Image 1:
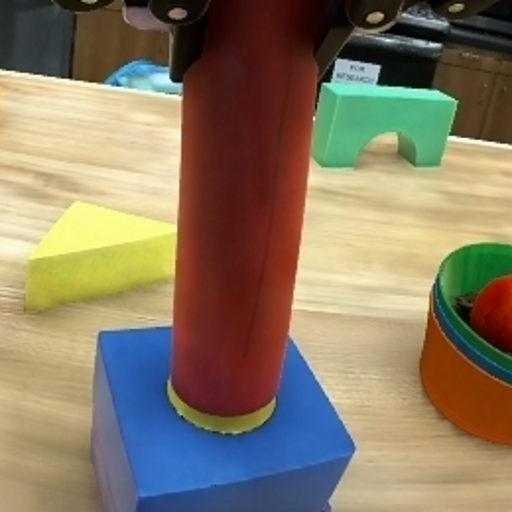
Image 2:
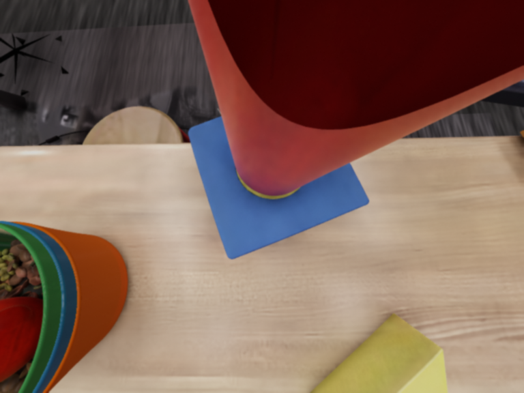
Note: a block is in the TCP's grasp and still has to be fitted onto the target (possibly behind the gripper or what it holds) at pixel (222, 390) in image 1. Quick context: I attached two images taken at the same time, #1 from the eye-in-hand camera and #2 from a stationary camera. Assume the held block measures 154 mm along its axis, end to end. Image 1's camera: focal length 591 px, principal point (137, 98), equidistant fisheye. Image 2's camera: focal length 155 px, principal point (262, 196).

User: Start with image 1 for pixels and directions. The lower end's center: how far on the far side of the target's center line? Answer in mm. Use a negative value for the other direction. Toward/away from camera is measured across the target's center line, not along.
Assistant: -0.2
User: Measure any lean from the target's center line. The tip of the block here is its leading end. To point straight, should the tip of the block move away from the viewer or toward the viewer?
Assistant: away
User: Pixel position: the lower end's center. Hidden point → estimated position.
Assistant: (224, 380)
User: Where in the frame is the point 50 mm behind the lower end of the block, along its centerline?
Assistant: (238, 257)
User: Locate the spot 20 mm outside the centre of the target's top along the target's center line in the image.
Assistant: (233, 350)
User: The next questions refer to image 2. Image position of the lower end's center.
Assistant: (272, 158)
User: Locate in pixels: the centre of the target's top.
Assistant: (271, 163)
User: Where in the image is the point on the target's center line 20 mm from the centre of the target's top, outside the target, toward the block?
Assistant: (273, 143)
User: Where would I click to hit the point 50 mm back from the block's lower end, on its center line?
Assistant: (315, 48)
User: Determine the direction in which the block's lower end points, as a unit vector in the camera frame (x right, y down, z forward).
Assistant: [-0.08, 0.14, 0.99]
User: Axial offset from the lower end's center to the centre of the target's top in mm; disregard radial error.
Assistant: 5.5 mm
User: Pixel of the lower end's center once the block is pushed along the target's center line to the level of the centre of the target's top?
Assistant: (272, 163)
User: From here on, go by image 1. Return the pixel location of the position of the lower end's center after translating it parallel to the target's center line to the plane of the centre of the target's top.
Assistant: (221, 391)
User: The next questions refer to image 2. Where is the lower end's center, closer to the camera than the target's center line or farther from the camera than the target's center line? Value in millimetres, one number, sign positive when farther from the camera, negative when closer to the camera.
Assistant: 0.2
